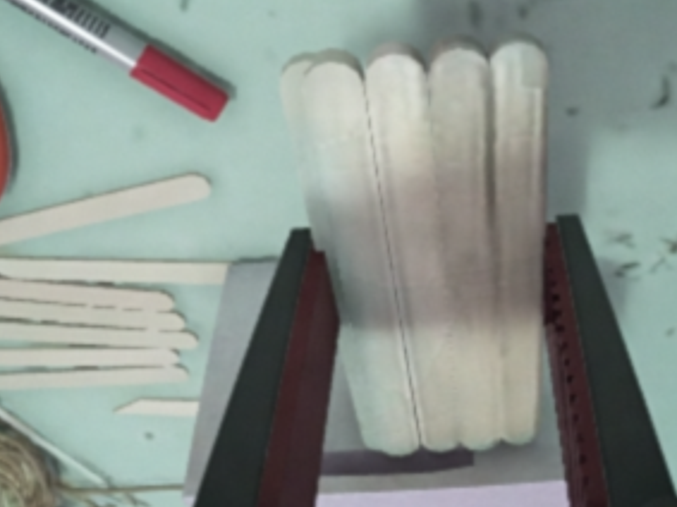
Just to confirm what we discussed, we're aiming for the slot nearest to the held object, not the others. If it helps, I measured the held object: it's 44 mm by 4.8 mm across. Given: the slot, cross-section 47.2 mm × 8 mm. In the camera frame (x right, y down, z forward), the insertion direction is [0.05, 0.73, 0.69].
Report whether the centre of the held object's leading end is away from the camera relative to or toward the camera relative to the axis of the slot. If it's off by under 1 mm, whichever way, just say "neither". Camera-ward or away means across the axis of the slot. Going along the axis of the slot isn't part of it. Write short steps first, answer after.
Leading end at [453, 444], slot at [380, 462]
Gap along the axis ≈ 1.5 mm
Pushed straight in, it lands at [453, 447]
Its miss has a component of 1.1 px away from the camera
Scale that way ≈ 3.26 px/mm
Offset = 1.1 / 3.26 = 0.3 mm
=> neither
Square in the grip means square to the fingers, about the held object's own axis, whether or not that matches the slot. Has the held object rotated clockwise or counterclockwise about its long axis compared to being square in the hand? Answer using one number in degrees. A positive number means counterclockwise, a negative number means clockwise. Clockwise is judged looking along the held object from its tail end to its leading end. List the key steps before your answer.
Across its leading end, its midline runs from [374, 450] to [532, 437]
Square in the fingers, that would run from [374, 447] to [533, 440]
So it's rolled about 3° counterclockwise
=> 3
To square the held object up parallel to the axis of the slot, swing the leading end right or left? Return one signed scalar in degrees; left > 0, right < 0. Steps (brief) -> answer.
Leading end at [453, 444]
50 mm back along its center line: [439, 315]
If it were straight, that would be at [437, 311]
The difference has a component of 0.8 px right
At about 4.79 px/mm, that's 0.8 / 4.79 = 0.2 mm
Its tail end leans asin(0.2 / 50) = 0° that way
=> 0
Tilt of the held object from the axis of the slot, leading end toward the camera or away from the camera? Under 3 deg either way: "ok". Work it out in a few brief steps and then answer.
Leading end at [453, 444]
50 mm back along its center line: [439, 315]
If it were straight, that would be at [437, 311]
The difference has a component of 3.7 px toward the camera
At about 3.53 px/mm, that's 3.7 / 3.53 = 1.0 mm
Its tail end leans asin(1.0 / 50) = 1° that way, so its leading end points away from the camera
=> ok
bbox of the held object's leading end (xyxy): [374, 430, 532, 456]
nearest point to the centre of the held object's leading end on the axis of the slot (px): [379, 458]
